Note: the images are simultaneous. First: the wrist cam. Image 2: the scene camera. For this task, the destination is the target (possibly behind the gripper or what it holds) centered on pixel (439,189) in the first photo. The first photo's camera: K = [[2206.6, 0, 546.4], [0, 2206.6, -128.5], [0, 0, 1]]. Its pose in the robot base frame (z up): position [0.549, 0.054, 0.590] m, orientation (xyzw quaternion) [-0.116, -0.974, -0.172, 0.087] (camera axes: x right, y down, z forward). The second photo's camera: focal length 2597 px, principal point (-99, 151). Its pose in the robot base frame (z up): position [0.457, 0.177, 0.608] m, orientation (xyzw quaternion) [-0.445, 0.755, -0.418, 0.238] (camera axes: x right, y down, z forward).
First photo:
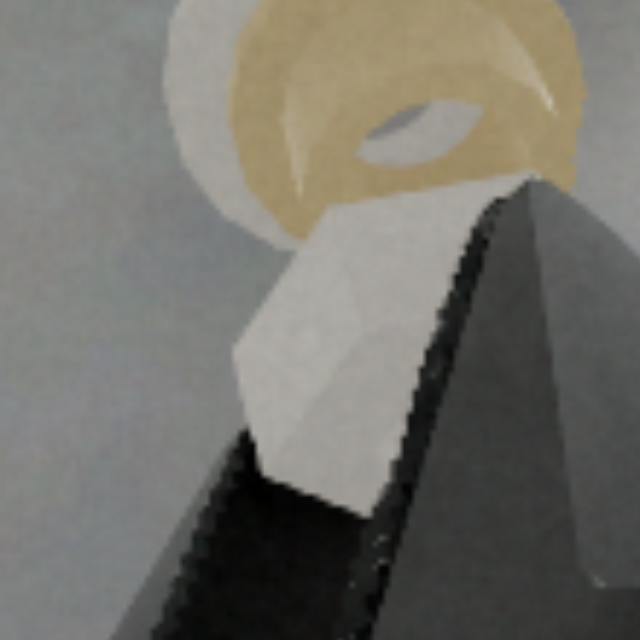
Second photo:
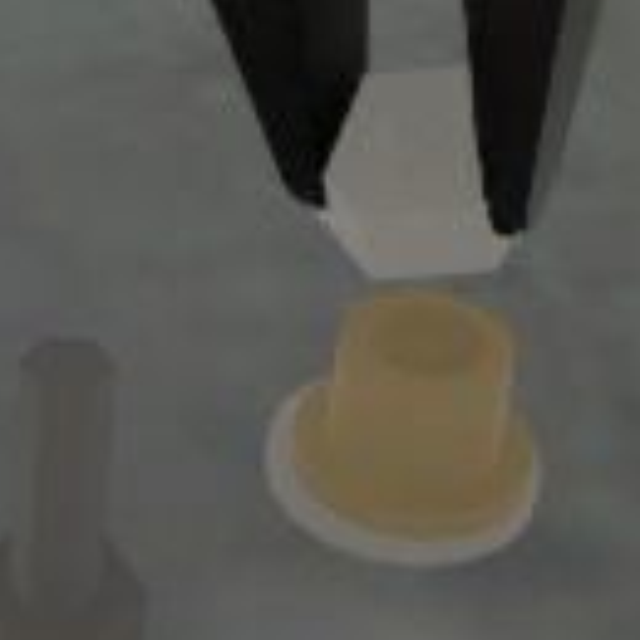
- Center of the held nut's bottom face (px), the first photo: (432, 311)
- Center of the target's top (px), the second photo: (427, 340)
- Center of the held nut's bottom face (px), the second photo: (432, 202)
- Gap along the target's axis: 8 mm
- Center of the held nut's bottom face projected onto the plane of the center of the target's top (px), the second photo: (414, 323)
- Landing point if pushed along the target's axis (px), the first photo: (394, 193)
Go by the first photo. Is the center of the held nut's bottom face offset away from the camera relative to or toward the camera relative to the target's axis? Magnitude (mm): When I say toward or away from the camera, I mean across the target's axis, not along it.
0 mm
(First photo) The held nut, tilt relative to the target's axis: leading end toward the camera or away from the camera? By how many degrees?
Toward, 19°
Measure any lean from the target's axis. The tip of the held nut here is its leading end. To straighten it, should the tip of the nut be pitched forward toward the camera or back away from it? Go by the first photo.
The tip should be pitched back away from the camera.
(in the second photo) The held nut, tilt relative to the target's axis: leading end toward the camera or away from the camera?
Away
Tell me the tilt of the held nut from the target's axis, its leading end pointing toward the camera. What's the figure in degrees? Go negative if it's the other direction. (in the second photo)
-14
